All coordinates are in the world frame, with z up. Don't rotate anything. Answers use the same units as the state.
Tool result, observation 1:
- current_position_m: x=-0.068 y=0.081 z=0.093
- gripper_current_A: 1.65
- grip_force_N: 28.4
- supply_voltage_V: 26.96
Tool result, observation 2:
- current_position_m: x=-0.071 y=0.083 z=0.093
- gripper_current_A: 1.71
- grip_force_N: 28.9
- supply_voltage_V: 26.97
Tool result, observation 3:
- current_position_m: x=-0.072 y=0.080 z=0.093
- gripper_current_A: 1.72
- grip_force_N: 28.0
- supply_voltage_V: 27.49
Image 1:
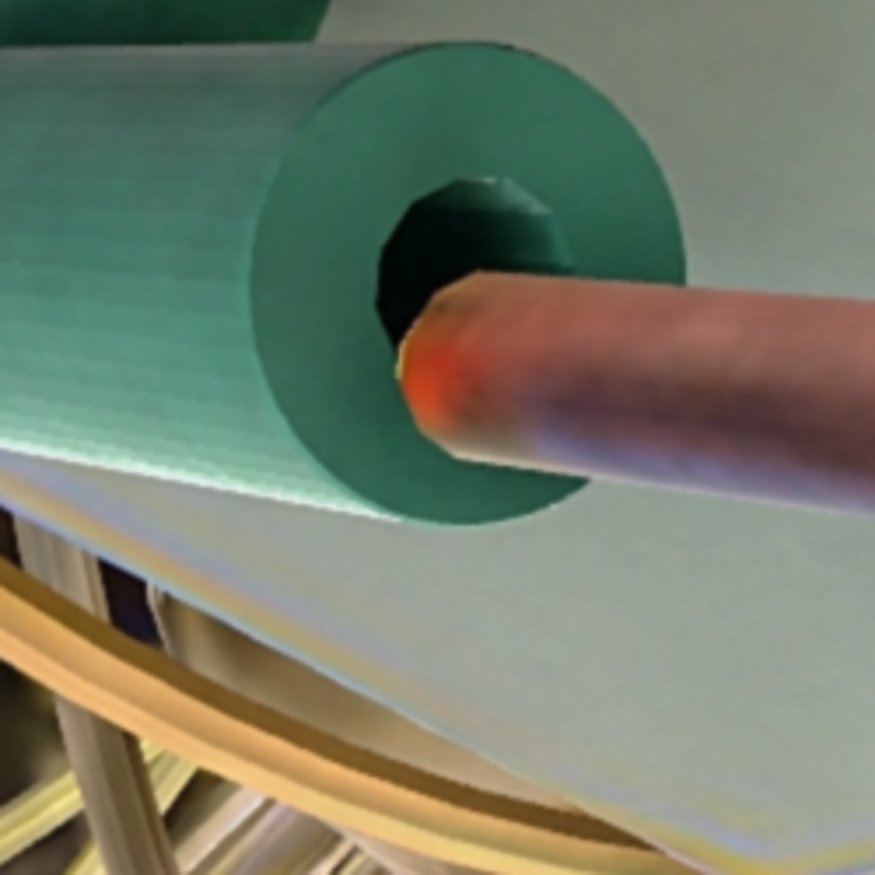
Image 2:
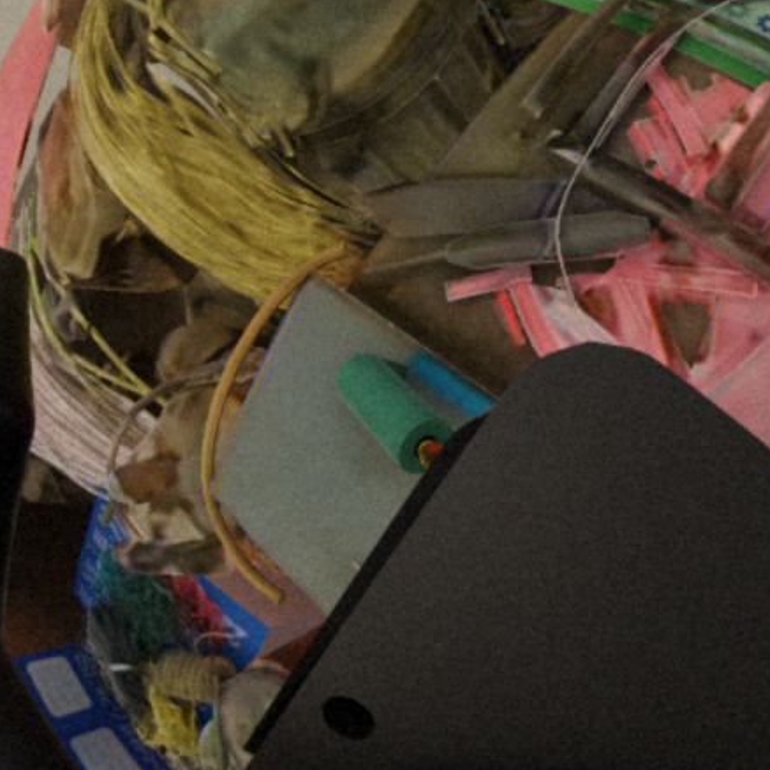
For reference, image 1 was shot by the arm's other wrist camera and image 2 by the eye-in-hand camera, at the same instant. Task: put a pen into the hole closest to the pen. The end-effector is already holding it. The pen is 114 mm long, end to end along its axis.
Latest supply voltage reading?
27.49 V
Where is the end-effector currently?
x=-0.072 y=0.080 z=0.093
